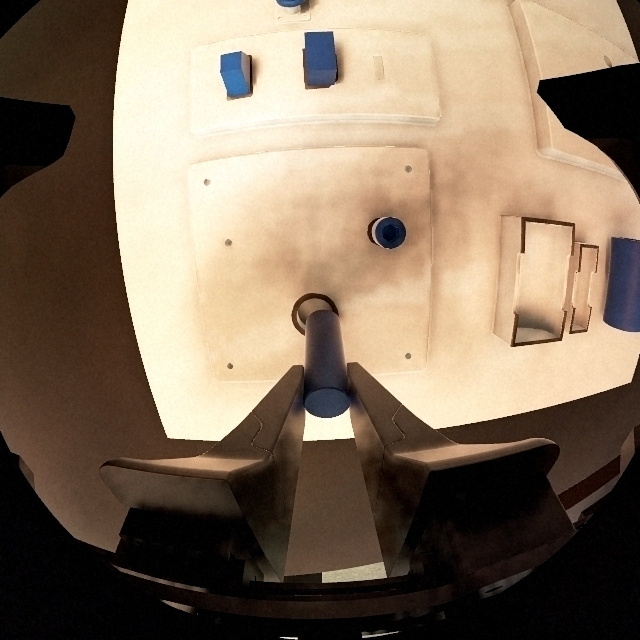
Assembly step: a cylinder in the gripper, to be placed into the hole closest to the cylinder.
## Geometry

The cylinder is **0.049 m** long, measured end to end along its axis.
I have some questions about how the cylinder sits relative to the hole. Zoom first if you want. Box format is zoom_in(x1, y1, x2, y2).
zoom_in(230, 250, 400, 420)
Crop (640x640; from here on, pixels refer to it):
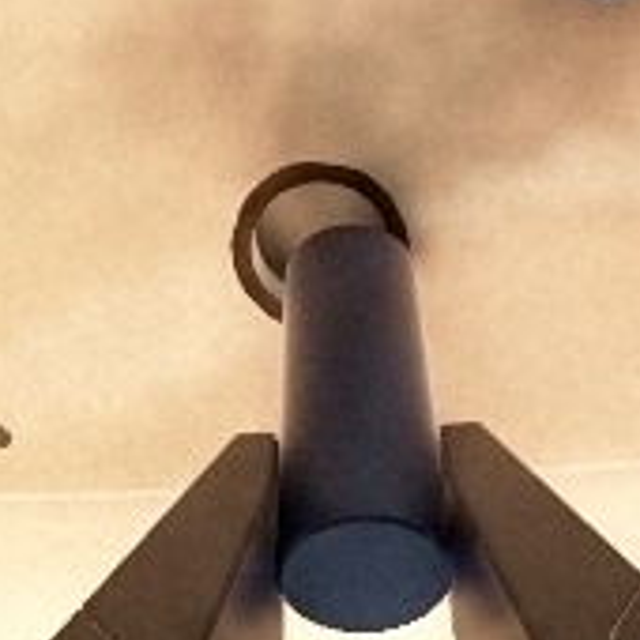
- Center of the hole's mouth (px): (320, 249)
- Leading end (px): (350, 278)
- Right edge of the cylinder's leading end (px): (416, 276)
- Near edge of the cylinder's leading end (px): (350, 221)
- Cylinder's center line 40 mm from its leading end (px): (361, 510)
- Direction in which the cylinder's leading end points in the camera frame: [-0.02, -0.54, 0.84]
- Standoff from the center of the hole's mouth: 2.5 mm

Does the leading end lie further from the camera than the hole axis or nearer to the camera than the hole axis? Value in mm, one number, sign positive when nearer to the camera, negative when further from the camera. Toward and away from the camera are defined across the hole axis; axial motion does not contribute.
-3.0

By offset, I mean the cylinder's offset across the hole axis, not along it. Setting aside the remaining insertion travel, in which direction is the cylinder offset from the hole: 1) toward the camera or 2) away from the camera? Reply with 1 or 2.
2

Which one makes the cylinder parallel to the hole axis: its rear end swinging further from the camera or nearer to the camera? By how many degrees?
Nearer, 15°

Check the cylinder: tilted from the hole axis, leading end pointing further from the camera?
No
